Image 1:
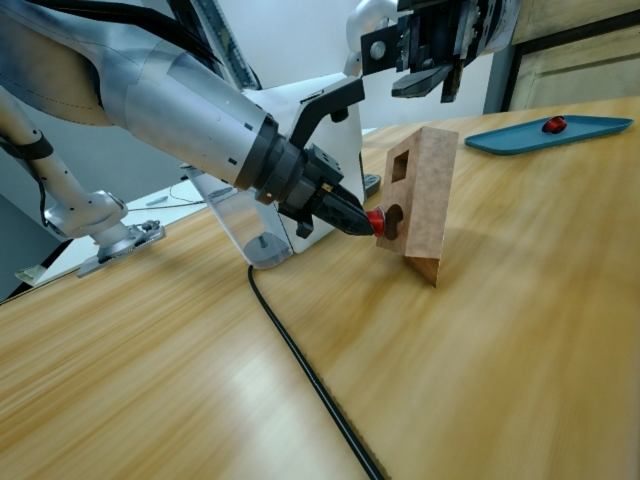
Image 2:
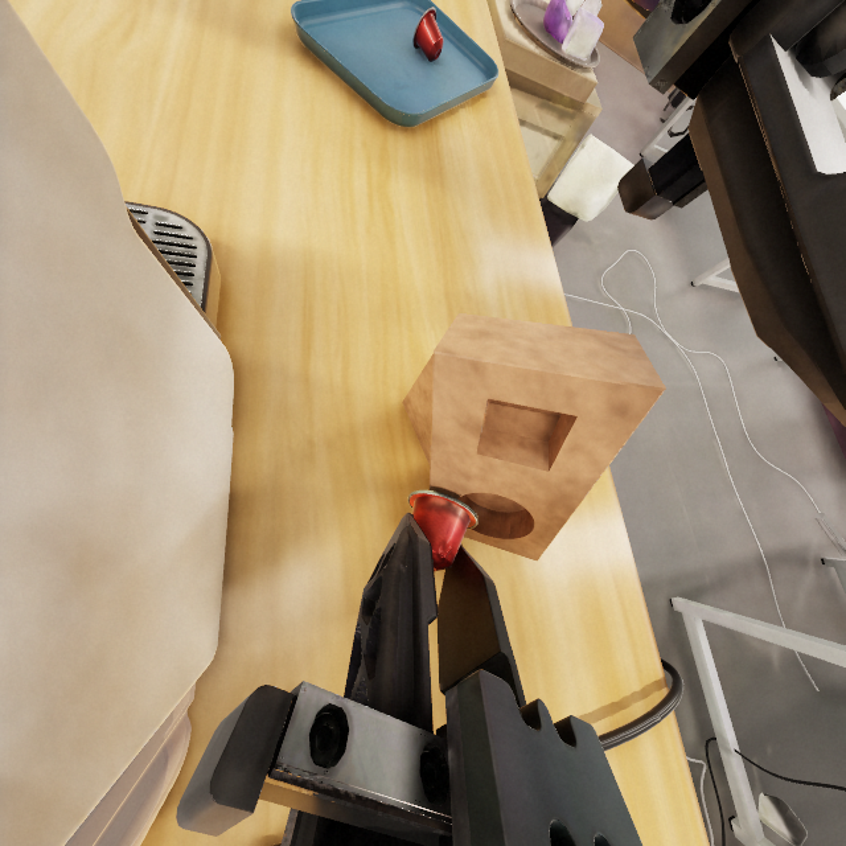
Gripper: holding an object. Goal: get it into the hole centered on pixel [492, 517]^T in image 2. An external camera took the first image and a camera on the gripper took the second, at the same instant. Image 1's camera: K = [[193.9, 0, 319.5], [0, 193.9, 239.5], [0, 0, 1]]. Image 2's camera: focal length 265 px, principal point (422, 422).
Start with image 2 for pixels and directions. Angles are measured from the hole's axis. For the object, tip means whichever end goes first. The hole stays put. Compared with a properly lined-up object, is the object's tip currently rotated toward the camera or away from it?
The tip is rotated 7° toward the camera.

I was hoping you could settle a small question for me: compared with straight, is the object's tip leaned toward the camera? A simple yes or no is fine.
Yes

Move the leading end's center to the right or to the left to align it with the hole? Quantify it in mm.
Right, 24.5 mm
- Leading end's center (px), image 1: (378, 222)
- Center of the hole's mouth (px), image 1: (392, 222)
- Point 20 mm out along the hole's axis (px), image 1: (374, 220)
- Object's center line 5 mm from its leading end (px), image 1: (374, 222)
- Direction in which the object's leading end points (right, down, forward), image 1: [0.99, -0.04, 0.13]
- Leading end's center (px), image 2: (442, 509)
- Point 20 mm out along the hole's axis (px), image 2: (485, 557)
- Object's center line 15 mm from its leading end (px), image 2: (433, 538)
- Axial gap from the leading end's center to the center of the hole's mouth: 3.7 mm
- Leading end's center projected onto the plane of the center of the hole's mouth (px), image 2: (444, 503)
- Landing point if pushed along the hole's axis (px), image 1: (381, 222)

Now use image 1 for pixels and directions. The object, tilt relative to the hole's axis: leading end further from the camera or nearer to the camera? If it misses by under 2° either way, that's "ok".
ok
